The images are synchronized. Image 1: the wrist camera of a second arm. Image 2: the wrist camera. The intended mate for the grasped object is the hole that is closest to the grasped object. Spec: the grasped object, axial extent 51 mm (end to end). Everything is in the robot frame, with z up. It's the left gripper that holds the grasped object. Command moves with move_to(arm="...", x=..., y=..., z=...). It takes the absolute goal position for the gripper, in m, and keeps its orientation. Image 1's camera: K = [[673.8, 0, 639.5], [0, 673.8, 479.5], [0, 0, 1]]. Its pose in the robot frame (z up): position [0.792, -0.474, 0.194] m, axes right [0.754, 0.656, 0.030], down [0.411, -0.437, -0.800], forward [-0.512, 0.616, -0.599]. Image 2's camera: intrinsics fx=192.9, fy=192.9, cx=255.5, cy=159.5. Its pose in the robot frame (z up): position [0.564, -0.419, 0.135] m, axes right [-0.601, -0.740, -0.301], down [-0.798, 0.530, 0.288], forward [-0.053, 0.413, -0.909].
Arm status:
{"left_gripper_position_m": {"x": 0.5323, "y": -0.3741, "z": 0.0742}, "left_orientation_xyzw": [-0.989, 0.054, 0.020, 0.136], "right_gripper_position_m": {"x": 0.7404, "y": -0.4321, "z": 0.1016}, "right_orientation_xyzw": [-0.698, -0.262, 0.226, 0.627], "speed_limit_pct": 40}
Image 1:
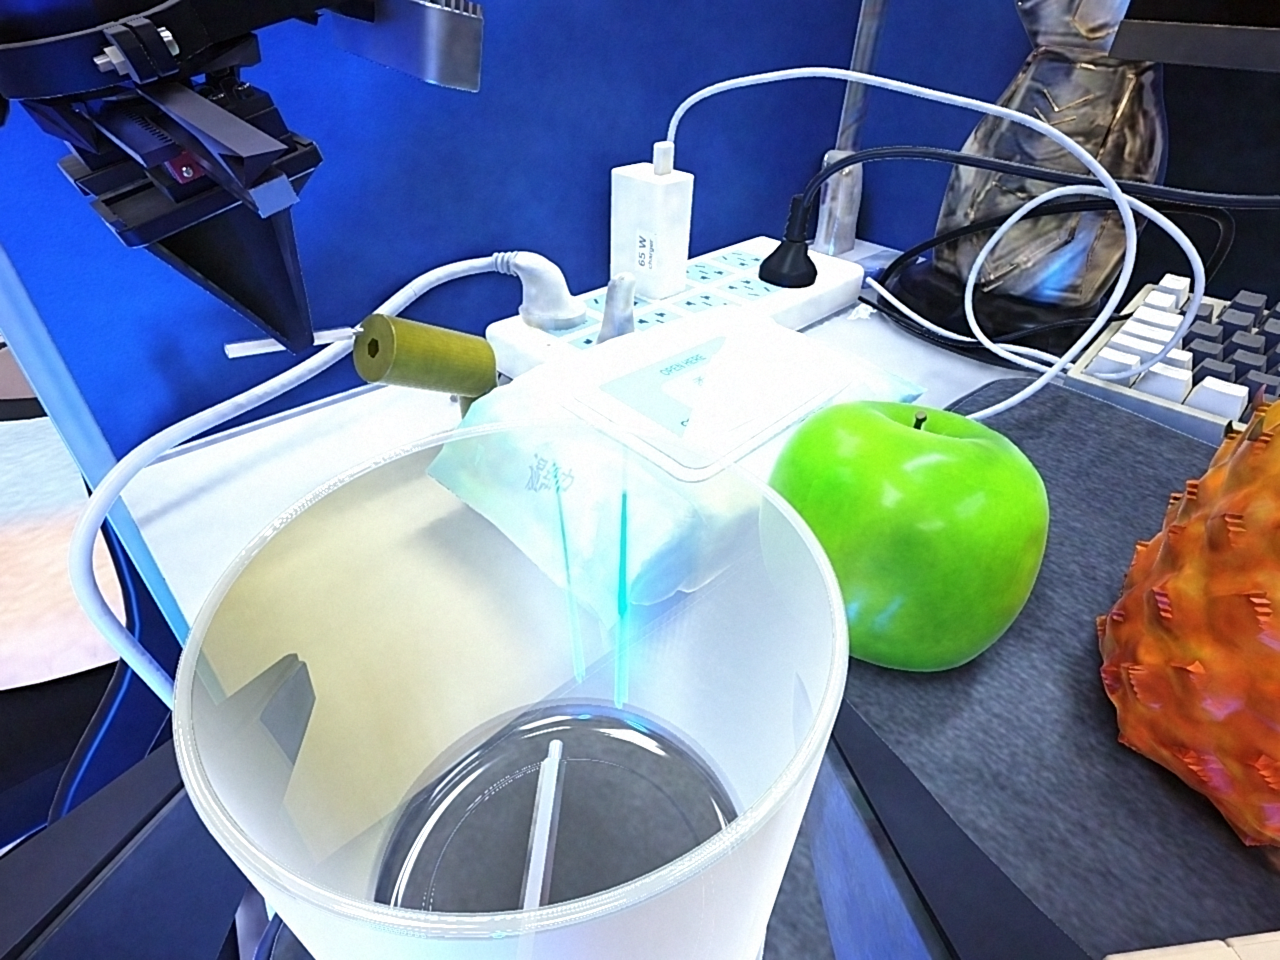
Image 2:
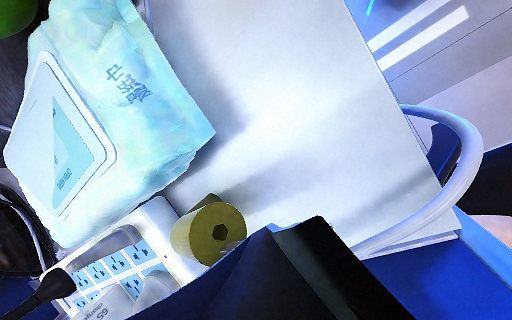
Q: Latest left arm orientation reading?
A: [-0.989, 0.054, 0.020, 0.136]
